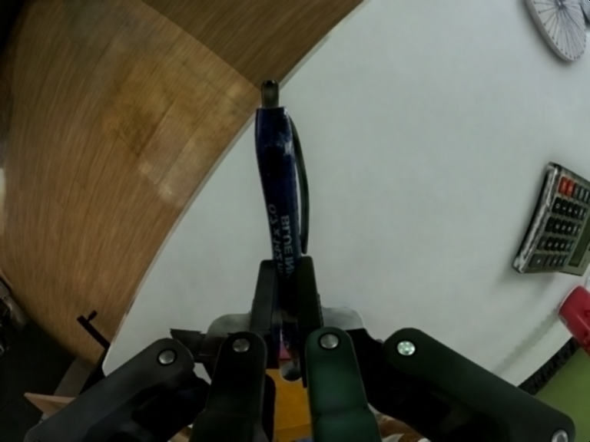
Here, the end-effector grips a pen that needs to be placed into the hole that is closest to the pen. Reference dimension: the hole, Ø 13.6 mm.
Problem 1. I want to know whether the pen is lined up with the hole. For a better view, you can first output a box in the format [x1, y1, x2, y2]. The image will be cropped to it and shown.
[250, 310, 350, 410]
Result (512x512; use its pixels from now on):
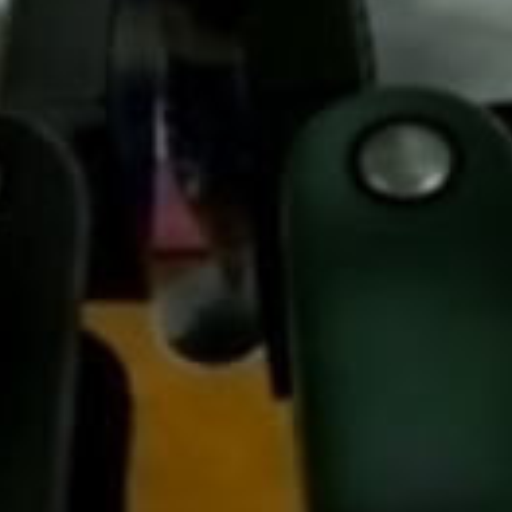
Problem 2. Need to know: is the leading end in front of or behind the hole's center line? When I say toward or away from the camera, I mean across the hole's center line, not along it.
Behind
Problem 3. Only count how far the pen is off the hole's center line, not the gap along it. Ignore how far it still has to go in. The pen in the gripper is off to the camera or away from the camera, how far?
Away from the camera, 1.5 mm.
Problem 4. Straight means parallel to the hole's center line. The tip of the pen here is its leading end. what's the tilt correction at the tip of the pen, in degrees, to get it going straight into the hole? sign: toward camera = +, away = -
+4°
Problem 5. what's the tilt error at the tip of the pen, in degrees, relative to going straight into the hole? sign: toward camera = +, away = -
-4°
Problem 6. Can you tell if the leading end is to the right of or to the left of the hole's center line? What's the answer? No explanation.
Right
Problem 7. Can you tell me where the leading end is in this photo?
[240, 284]
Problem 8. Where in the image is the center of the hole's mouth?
[215, 317]
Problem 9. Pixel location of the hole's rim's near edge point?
[220, 365]
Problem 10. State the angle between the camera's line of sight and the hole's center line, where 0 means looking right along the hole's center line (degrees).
31
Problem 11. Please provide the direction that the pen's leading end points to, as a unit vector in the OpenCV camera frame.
[0.05, 0.87, 0.49]
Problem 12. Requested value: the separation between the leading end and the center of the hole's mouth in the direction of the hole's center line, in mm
4.6
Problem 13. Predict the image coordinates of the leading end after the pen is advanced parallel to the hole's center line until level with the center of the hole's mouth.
[242, 304]
